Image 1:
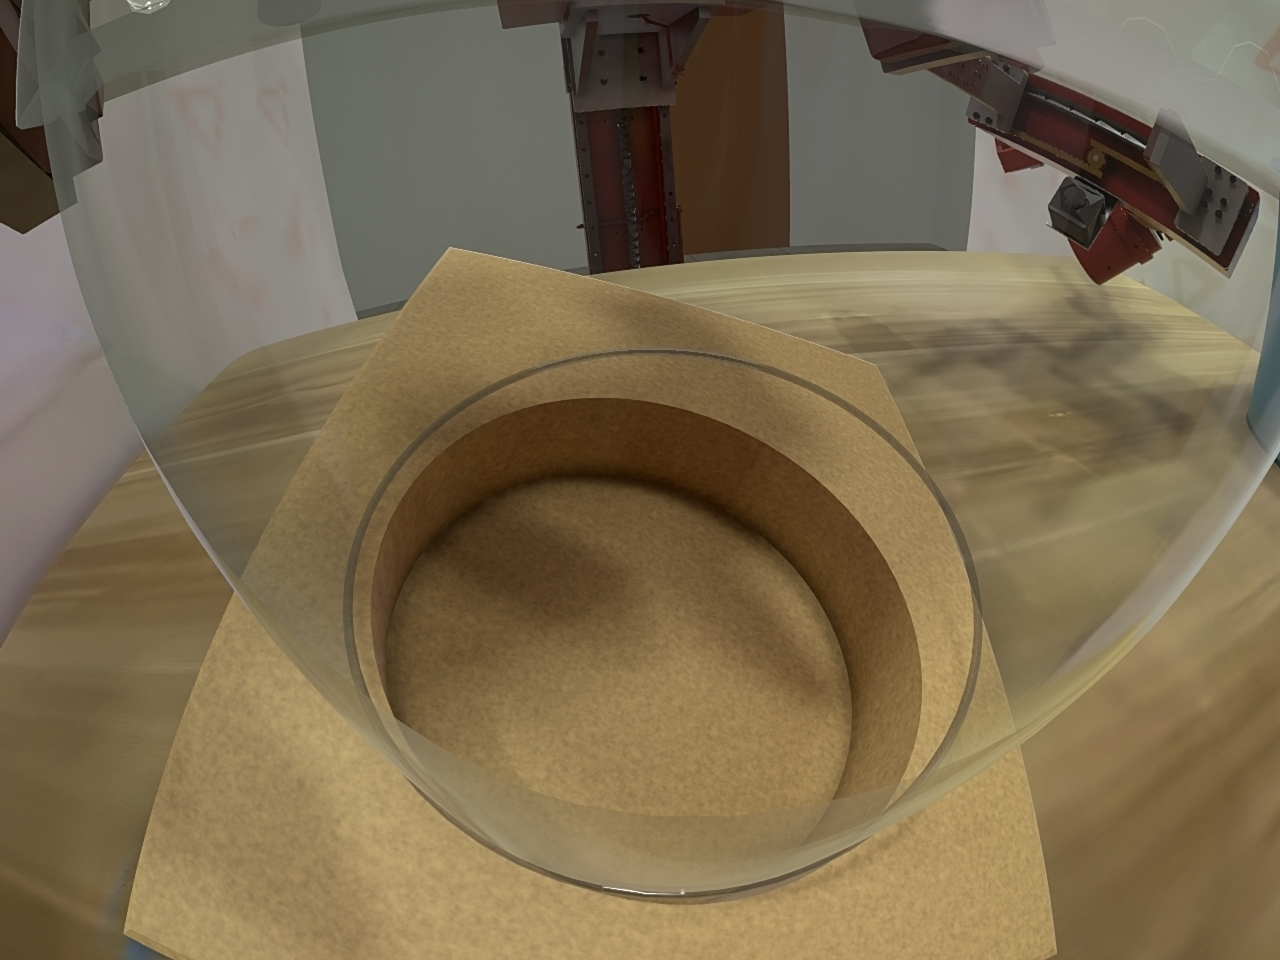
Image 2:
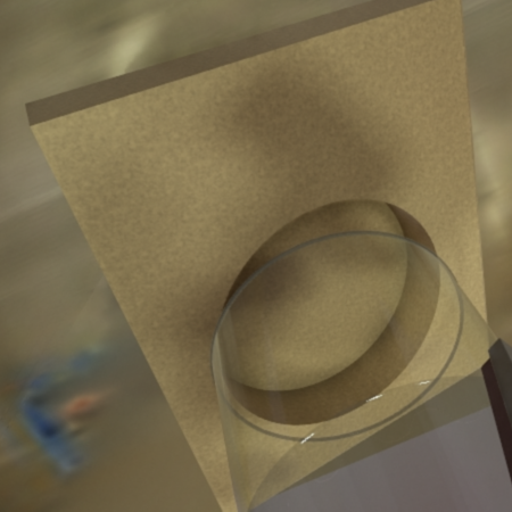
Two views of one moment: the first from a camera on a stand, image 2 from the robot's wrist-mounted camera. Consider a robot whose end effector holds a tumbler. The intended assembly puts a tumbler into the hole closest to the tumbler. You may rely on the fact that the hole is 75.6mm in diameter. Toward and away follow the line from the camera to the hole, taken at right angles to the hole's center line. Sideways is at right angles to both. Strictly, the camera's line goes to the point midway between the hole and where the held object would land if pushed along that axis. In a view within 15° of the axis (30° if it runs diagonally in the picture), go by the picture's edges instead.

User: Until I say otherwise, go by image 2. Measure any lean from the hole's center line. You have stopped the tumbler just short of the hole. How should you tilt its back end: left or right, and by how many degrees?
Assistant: Right, 14°
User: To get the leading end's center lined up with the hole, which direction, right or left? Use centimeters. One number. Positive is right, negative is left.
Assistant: 0.47
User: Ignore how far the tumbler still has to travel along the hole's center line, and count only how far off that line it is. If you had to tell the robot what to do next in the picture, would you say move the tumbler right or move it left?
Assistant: I'd say move it right.
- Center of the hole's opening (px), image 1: (682, 593)
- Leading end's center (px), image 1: (672, 543)
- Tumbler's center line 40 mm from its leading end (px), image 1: (711, 171)
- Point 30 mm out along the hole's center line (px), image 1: (789, 417)
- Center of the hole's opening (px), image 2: (339, 318)
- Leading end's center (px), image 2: (343, 345)
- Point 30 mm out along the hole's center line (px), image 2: (395, 374)
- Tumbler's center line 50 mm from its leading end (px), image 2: (407, 496)
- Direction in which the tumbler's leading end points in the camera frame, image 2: [-0.27, -0.47, 0.84]
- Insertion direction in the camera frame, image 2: [-0.49, -0.36, 0.79]
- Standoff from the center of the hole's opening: 1.02 cm
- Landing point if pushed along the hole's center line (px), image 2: (326, 327)
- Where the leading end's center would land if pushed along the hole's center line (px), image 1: (645, 591)
